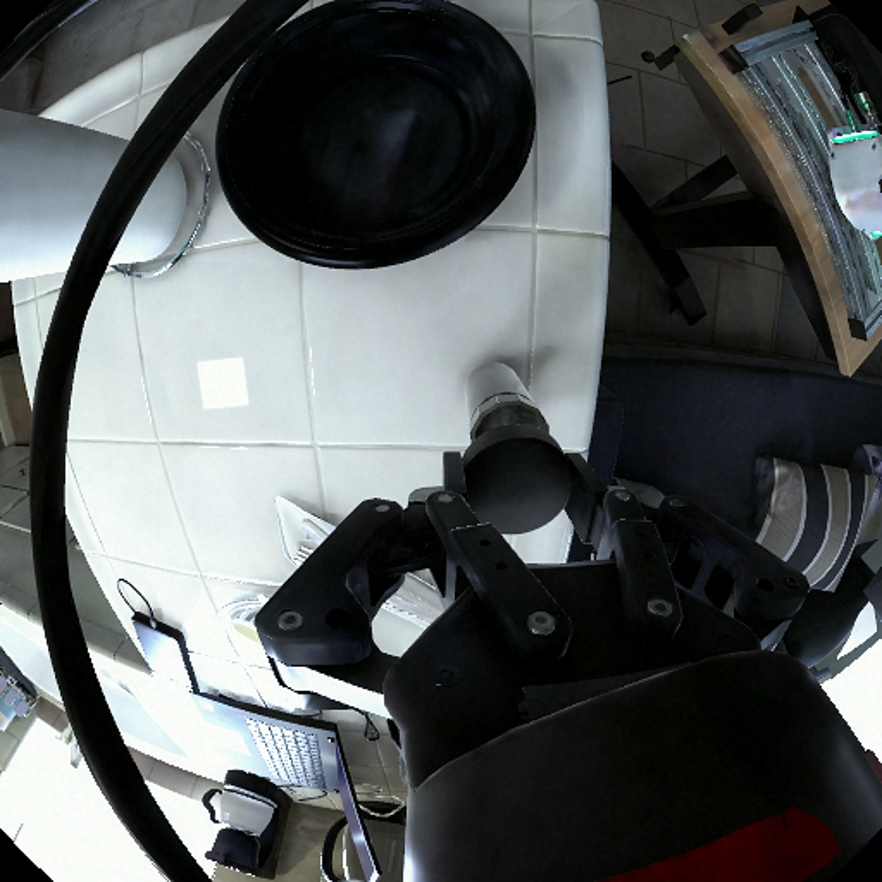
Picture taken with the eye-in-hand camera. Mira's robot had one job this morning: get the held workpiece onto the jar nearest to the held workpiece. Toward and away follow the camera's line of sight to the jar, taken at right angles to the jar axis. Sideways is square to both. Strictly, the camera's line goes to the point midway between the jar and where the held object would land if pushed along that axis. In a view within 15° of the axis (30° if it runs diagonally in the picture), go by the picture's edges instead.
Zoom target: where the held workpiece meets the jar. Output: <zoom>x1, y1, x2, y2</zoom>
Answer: <zoom>420, 350, 620, 550</zoom>
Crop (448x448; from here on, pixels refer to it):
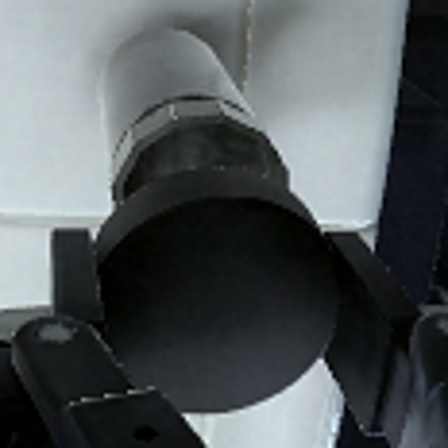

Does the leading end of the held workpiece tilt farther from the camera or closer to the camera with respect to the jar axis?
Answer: closer

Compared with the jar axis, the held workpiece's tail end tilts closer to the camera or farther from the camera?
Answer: farther

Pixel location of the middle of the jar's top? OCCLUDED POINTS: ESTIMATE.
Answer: (202, 200)

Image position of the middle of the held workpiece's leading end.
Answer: (206, 277)

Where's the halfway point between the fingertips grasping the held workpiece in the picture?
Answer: (203, 275)

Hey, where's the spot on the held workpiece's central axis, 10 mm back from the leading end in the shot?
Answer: (215, 307)

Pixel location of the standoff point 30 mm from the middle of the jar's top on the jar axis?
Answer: (225, 263)

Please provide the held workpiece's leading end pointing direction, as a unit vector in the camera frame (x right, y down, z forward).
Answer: [0.00, -0.46, 0.89]

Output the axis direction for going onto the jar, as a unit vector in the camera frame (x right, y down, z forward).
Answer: [0.02, -0.39, 0.92]

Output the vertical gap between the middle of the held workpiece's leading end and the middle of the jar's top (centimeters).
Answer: 3.31 cm

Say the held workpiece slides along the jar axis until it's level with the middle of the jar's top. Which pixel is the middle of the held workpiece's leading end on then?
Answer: (184, 206)

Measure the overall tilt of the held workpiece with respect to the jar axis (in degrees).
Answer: 4.0°
